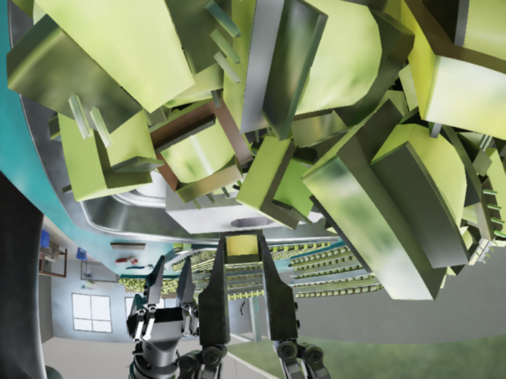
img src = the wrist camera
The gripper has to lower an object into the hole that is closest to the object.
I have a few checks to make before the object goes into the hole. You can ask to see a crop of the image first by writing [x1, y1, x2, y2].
[190, 190, 300, 300]
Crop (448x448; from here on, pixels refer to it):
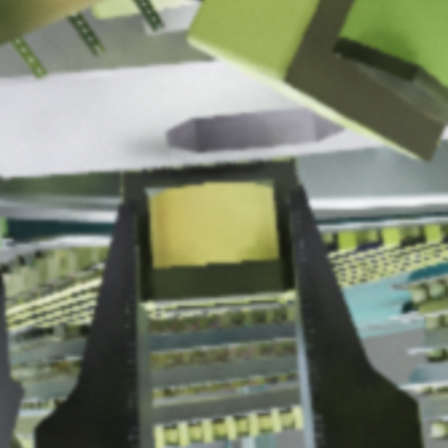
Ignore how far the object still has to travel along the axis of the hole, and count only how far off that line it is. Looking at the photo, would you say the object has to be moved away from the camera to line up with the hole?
No
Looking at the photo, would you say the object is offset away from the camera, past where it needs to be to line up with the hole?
Yes
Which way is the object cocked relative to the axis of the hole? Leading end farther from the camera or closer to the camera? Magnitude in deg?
1° farther
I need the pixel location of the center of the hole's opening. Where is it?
(258, 131)
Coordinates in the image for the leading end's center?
(209, 171)
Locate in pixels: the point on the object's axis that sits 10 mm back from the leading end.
(214, 240)
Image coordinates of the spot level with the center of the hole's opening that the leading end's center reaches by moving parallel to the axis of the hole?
(207, 144)
